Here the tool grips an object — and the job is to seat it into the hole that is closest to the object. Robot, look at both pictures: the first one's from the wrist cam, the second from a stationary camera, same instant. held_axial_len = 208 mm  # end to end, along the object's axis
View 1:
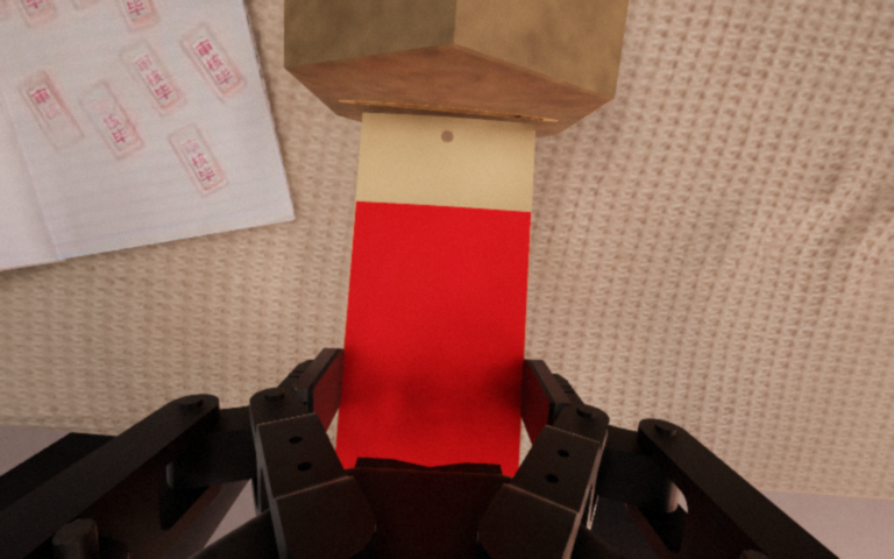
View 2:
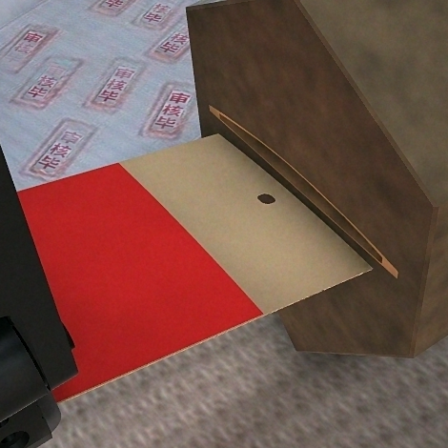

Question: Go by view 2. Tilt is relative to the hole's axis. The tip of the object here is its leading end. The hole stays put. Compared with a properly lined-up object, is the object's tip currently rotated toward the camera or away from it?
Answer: The tip is rotated 12° away from the camera.
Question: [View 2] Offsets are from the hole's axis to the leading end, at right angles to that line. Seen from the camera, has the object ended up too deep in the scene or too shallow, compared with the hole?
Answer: Too deep
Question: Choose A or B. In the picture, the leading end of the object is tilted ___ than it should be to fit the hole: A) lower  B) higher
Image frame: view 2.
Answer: A
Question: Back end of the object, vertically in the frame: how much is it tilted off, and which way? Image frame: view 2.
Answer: 8°, up
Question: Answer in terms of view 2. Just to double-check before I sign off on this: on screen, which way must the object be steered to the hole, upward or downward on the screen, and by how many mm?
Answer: Upward, 3.8 mm
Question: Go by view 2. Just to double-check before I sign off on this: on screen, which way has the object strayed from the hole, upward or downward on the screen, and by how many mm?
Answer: Downward, 3.8 mm
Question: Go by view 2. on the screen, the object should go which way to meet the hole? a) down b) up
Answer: b
